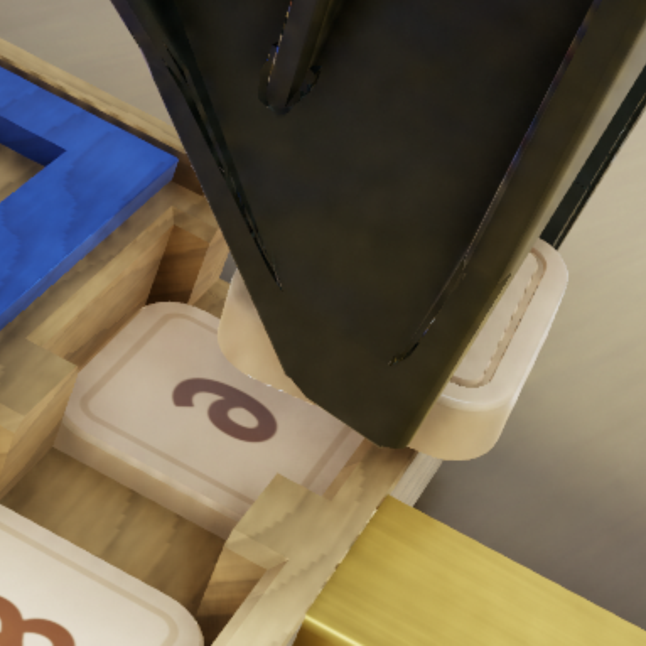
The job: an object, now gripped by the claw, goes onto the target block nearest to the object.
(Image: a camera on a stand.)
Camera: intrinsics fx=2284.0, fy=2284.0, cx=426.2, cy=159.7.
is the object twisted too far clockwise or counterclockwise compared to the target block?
counterclockwise
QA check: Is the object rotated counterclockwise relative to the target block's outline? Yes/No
Yes
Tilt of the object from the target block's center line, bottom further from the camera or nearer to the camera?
further
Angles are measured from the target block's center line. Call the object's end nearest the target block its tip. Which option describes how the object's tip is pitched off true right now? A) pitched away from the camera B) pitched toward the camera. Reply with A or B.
A
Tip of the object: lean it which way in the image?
Left
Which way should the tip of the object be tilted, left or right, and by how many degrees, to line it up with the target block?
Left, 4 degrees
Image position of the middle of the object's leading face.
(387, 331)
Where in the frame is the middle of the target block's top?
(224, 408)
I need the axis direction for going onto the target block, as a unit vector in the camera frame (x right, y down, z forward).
[-0.34, 0.82, 0.47]
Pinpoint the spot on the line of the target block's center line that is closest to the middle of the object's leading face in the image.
(270, 291)
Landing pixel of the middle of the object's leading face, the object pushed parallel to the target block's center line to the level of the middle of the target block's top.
(338, 447)
